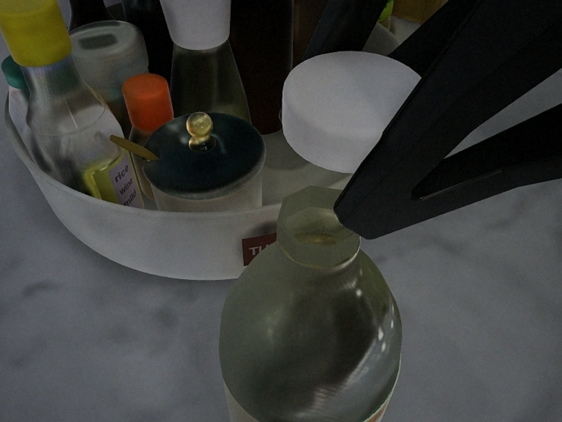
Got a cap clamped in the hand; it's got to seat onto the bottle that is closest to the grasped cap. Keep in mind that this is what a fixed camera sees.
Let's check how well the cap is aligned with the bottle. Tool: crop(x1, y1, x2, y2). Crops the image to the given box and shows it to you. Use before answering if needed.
crop(160, 50, 470, 360)
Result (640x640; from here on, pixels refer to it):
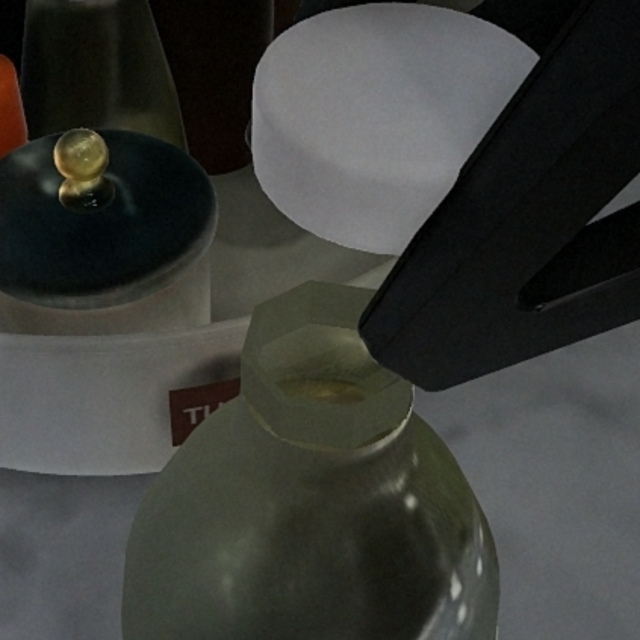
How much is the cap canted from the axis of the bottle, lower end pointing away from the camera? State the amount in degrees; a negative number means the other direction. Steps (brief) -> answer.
If it were straight, the cap would be seen about 52° from end-on
It's seen about 52° from end-on
Its rear end leans 52 - 52 = 0°
Answer: 0
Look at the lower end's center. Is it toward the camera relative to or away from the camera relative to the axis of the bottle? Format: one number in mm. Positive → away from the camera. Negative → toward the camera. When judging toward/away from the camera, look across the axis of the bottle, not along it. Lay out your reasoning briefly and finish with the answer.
Lower end at (393, 165), bottle at (330, 343)
Gap along the axis ≈ 37.2 mm
Pushed straight on, it lands at (365, 380)
Its miss has a component of 32.4 px toward the camera
Scale that way ≈ 5.39 px/mm
Offset = 32.4 / 5.39 = 6.0 mm
Answer: -6.0
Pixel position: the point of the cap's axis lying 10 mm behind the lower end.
(404, 88)
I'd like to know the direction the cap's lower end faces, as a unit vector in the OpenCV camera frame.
[-0.01, 0.67, 0.74]
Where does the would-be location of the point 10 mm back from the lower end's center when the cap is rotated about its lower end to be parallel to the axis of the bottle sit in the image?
(404, 88)
